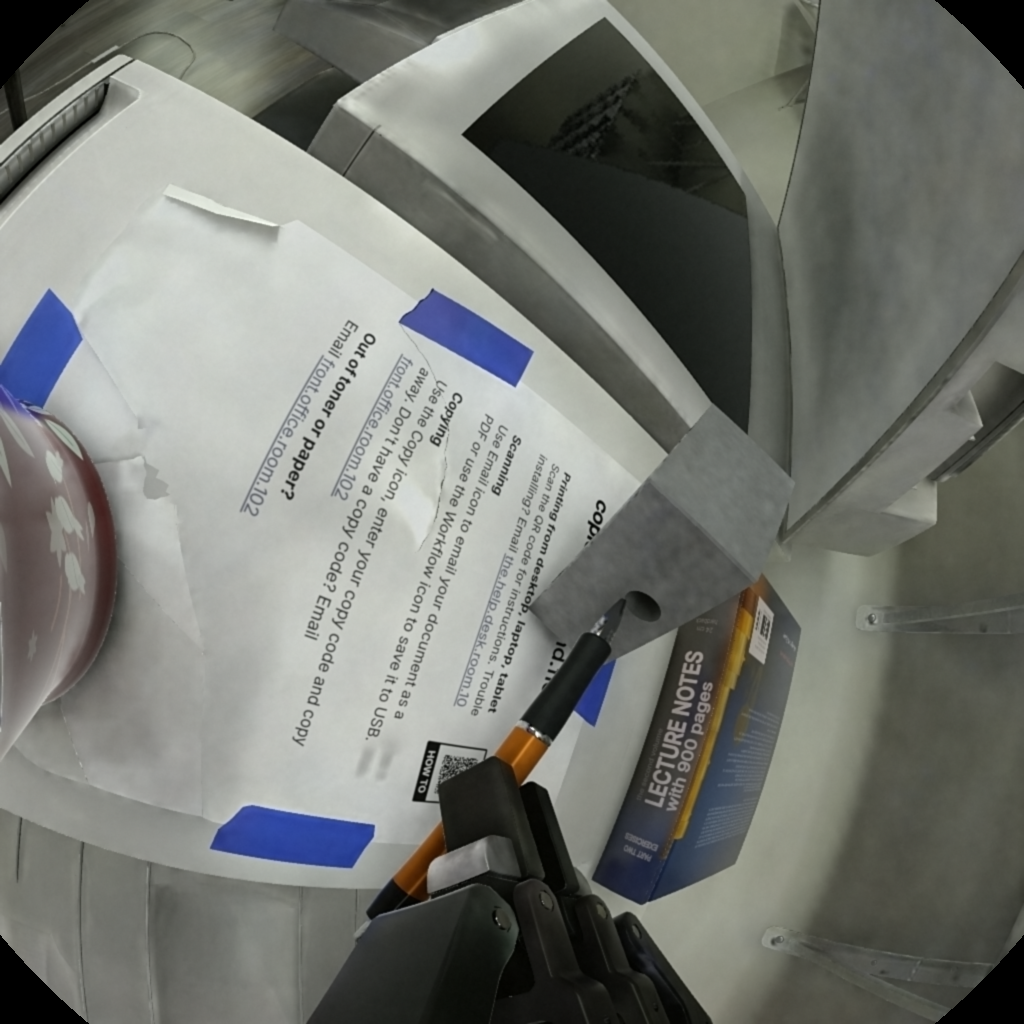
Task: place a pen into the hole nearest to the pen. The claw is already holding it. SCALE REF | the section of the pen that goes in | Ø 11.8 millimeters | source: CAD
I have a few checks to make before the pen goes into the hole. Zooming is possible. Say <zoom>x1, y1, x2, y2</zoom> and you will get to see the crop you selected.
<zoom>530, 530, 710, 710</zoom>
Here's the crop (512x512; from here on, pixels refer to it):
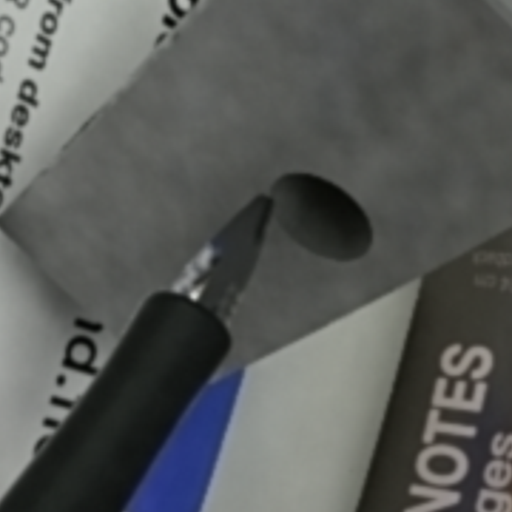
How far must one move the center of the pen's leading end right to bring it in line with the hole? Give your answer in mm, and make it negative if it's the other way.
6.6
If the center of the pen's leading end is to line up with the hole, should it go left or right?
Right
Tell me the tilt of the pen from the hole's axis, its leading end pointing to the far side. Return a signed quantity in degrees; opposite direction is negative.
-7
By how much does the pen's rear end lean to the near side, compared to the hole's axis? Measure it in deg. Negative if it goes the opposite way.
-7
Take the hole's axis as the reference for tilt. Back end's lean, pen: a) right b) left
a
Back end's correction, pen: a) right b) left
b
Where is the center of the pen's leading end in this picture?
(266, 200)
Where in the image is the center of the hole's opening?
(320, 217)
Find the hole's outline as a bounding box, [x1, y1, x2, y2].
[269, 172, 372, 260]
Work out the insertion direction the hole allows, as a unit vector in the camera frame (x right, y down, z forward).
[0.63, -0.54, 0.56]
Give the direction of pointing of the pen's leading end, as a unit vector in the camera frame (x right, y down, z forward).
[0.58, -0.66, 0.48]
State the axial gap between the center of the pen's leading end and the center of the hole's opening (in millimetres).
2.3 mm
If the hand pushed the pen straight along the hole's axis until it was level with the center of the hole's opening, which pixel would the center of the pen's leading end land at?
(275, 188)
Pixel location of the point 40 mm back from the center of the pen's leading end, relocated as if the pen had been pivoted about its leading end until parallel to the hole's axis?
(72, 446)
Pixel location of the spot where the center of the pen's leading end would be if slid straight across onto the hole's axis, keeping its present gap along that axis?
(311, 230)
